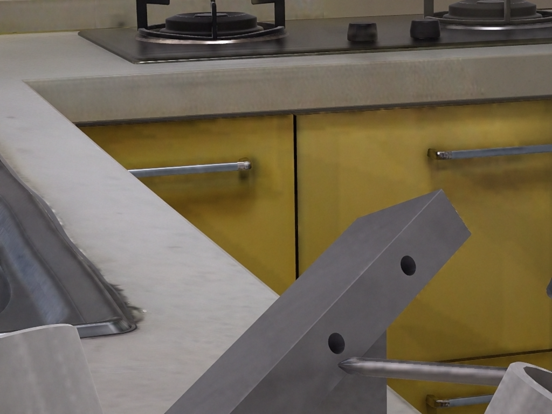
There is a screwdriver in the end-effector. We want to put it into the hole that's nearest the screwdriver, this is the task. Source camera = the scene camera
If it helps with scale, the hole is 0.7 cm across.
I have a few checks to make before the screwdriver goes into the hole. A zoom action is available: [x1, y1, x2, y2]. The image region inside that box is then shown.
[270, 294, 390, 414]
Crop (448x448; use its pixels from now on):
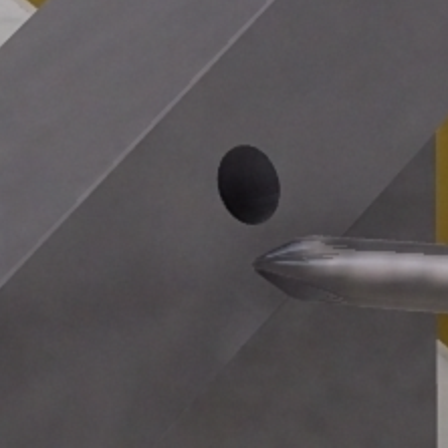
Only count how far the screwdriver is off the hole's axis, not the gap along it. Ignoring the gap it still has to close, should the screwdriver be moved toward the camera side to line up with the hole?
No
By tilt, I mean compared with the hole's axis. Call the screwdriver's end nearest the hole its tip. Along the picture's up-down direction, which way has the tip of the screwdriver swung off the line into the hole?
Upward
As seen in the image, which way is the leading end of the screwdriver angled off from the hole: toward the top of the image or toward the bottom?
top
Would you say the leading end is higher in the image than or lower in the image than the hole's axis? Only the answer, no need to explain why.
Lower
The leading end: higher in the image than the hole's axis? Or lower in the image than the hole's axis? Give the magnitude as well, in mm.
6.8 mm lower
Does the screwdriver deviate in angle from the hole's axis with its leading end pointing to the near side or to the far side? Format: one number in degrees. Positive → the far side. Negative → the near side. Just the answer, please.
-4
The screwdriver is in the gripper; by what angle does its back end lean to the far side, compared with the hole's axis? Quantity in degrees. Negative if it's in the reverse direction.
4
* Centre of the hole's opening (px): [248, 184]
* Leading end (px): [256, 264]
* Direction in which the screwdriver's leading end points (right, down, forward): [-0.70, 0.02, 0.72]
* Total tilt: 13°
